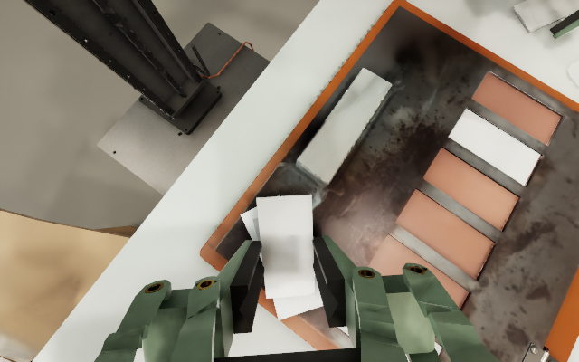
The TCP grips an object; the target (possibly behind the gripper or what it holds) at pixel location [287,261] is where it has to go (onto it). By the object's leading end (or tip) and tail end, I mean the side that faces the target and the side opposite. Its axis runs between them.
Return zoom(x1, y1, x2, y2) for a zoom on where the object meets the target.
zoom(180, 122, 420, 362)
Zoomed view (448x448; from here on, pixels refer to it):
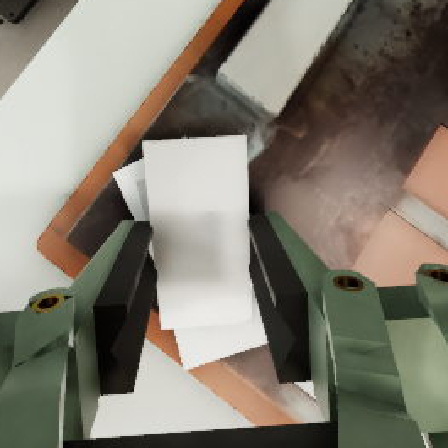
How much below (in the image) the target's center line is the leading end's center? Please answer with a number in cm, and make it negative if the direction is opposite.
-1.24
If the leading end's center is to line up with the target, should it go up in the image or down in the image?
Down
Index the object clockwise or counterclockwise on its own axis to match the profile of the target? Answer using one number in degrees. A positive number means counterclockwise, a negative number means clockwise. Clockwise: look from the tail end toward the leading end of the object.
12.3
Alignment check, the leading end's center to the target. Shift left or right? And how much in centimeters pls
0.00 cm
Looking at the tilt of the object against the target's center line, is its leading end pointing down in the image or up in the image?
Up
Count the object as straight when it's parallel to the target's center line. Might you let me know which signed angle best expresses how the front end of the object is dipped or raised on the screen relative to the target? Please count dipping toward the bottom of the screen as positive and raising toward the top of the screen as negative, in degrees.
-21.6°
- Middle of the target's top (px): (200, 259)
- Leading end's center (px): (200, 235)
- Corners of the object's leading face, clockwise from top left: (143, 141), (245, 134), (251, 318), (161, 324)
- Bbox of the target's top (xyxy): [134, 157, 270, 371]
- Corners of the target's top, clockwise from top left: (134, 180), (216, 157), (270, 343), (183, 371)
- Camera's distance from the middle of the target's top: 15.3 cm
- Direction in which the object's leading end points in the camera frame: [-0.03, -0.22, 0.97]
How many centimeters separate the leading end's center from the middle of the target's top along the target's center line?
Can't tell exactly when looking along the axis: probably 0.80 to 2.40 cm. A look from the side would settle it.
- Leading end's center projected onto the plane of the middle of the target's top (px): (200, 227)
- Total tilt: 21.6°
